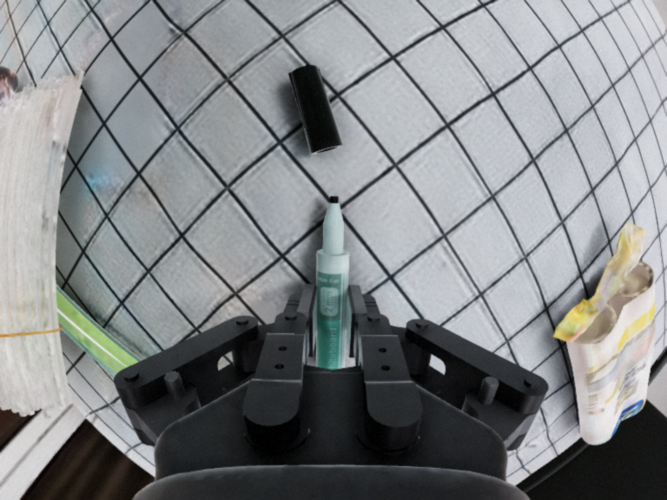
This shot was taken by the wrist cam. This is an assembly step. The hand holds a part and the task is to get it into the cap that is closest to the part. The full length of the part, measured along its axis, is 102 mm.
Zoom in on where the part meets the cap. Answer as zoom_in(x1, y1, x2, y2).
zoom_in(270, 120, 400, 250)
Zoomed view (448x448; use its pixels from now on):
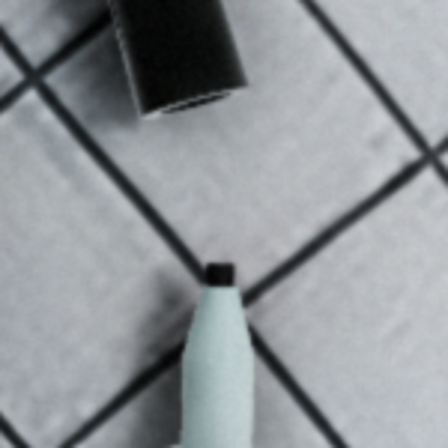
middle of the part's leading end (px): (220, 263)
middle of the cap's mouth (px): (195, 103)
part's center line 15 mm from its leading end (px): (218, 370)
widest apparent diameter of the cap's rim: 74 px
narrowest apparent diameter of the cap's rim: 6 px
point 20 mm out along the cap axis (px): (235, 242)
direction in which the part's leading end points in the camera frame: [0.02, -0.97, -0.23]
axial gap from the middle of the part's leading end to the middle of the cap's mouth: 22 mm
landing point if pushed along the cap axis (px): (176, 109)
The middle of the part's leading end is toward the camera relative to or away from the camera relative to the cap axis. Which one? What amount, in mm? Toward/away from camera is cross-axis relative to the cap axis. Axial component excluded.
Unclear from this view: probably between 13 mm toward and 7 mm away. A closer look or another angle would help.
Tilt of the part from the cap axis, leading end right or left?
right
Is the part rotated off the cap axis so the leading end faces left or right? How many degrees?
right, 17°
